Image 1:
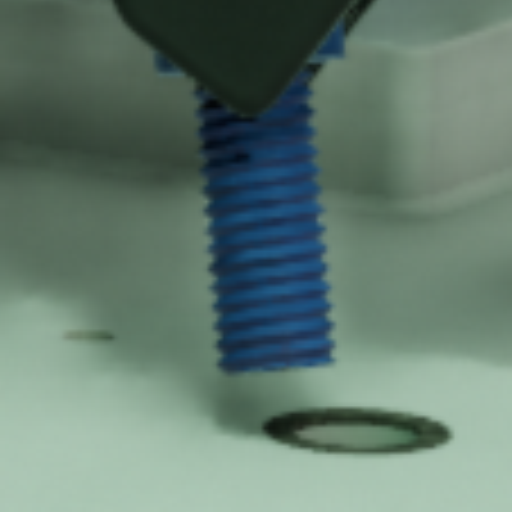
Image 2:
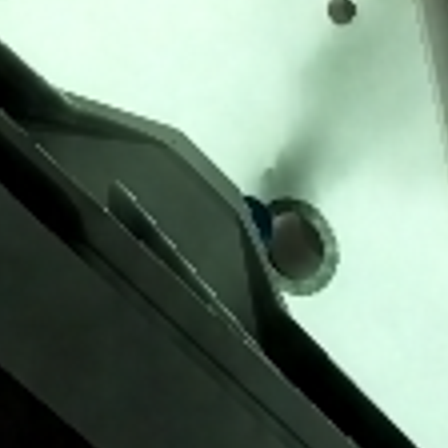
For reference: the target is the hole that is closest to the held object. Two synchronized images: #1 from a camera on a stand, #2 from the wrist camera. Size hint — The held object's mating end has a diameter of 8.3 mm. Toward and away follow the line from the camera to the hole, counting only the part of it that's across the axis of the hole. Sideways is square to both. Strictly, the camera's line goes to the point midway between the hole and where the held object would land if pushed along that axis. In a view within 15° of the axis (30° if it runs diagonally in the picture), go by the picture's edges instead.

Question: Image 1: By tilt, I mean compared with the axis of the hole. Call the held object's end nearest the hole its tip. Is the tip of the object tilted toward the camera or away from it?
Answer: toward

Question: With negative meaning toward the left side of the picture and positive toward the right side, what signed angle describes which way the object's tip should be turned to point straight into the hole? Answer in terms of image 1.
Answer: -8°

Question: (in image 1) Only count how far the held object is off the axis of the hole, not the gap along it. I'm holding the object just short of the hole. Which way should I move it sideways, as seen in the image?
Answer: Right.

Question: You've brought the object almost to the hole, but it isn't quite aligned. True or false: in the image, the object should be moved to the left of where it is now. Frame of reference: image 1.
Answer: False

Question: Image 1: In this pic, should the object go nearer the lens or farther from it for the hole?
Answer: Farther
